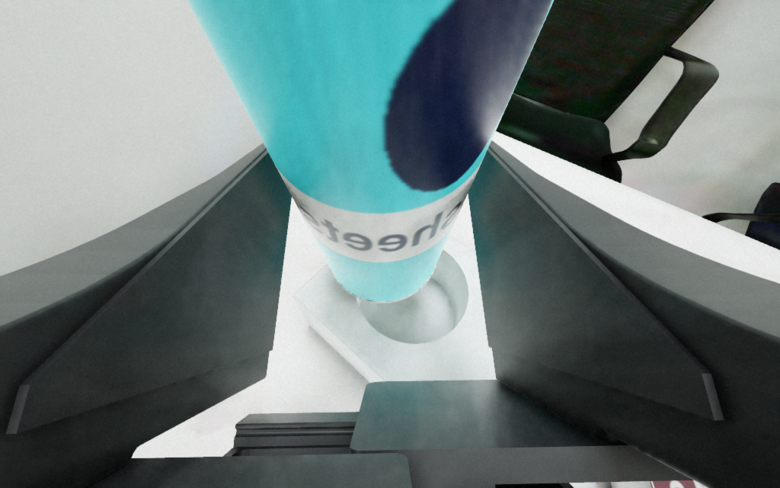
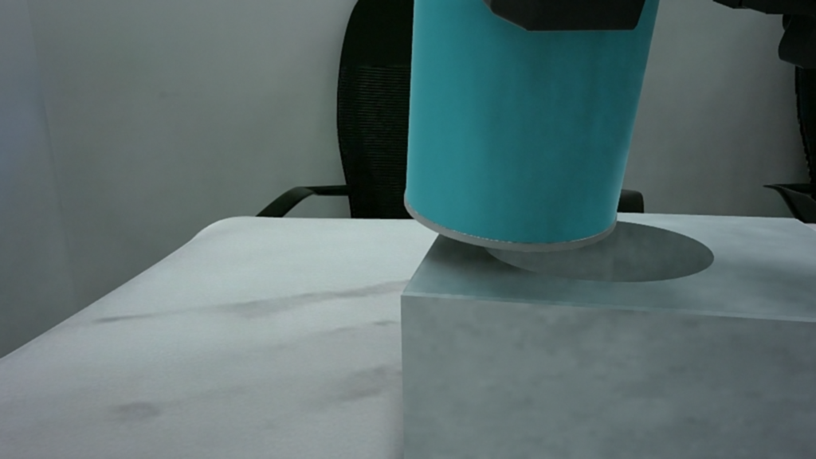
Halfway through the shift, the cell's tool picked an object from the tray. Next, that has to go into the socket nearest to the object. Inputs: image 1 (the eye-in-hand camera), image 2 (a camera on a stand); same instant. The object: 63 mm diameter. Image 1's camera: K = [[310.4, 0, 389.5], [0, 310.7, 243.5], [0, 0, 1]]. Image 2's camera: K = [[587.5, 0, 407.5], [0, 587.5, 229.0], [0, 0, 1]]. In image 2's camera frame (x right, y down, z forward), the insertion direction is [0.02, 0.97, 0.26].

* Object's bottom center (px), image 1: (382, 248)
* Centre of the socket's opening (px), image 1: (412, 286)
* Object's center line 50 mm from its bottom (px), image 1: (381, 203)
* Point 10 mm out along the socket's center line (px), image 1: (413, 278)
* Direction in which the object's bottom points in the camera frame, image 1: [-0.01, 0.39, 0.92]
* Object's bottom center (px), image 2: (507, 205)
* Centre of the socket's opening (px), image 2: (592, 244)
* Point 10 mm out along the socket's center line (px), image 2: (594, 211)
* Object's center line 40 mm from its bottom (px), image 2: (523, 71)
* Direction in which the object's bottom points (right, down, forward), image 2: [-0.04, 0.91, 0.41]
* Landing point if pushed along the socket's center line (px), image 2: (506, 237)
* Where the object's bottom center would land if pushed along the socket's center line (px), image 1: (382, 257)
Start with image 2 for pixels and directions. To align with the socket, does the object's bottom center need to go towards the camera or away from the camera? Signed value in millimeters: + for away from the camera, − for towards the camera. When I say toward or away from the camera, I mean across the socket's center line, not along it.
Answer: -3
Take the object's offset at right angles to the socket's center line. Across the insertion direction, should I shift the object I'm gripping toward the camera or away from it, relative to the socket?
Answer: I should shift it toward the camera.
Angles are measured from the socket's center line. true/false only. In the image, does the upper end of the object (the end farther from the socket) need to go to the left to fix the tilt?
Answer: true
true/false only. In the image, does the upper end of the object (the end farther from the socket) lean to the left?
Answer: false
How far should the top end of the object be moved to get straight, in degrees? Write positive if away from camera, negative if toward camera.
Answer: +8°
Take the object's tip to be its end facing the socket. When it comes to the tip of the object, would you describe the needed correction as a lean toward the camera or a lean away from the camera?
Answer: Toward
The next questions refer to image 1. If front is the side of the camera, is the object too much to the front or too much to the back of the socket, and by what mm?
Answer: Too much to the back, 17 mm.
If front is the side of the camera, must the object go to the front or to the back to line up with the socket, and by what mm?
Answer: To the front, 17 mm.
